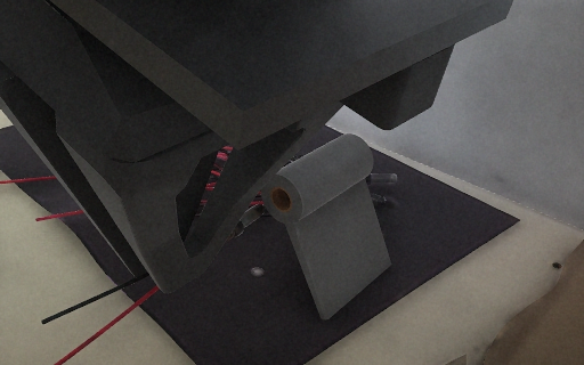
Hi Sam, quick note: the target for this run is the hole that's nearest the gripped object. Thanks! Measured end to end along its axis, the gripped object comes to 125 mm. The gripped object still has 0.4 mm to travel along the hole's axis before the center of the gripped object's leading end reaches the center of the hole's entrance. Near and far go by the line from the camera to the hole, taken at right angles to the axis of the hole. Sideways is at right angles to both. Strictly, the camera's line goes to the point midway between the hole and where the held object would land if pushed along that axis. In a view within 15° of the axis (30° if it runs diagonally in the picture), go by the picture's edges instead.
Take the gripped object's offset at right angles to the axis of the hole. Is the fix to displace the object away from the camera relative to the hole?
No
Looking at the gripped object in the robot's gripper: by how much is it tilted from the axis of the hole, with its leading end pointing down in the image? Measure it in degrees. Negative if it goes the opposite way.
-4
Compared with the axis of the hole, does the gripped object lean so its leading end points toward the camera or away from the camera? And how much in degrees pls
Toward, 4°
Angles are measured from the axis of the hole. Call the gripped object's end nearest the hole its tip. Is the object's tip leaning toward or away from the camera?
It's leaning toward the camera.
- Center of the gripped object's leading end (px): (262, 207)
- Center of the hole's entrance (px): (281, 199)
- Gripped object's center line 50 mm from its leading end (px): (138, 293)
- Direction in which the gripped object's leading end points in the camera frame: [0.63, -0.44, 0.64]
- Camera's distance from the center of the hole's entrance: 19.8 cm
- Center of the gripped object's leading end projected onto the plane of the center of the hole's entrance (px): (262, 207)
